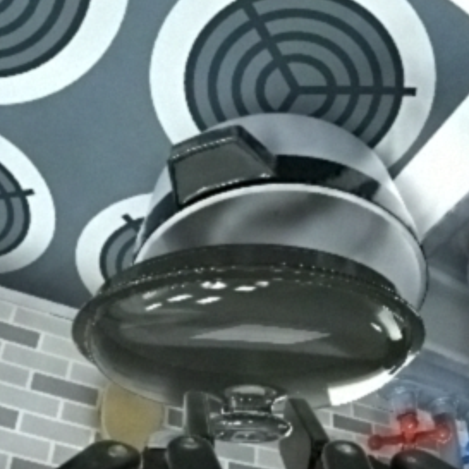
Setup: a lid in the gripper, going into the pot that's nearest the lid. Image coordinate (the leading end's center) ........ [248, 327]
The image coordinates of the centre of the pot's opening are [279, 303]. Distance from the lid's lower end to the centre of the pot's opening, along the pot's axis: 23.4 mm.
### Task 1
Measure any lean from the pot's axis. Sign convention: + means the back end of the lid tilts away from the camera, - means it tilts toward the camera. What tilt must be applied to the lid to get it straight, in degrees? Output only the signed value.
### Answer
-12

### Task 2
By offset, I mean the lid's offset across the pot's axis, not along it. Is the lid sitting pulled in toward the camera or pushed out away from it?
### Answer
Pulled in toward the camera, 16.6 mm.

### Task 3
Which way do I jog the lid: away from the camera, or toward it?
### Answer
away

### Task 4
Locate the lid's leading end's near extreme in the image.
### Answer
[238, 241]

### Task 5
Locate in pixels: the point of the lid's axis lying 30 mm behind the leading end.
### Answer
[247, 410]

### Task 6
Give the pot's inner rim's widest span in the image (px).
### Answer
284 px

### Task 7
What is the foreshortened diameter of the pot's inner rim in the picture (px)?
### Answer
183 px

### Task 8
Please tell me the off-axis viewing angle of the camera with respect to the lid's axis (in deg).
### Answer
67°

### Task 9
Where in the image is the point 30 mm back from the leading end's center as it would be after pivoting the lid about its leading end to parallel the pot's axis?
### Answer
[247, 403]

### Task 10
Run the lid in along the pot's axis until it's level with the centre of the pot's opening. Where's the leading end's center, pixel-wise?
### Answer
[248, 278]
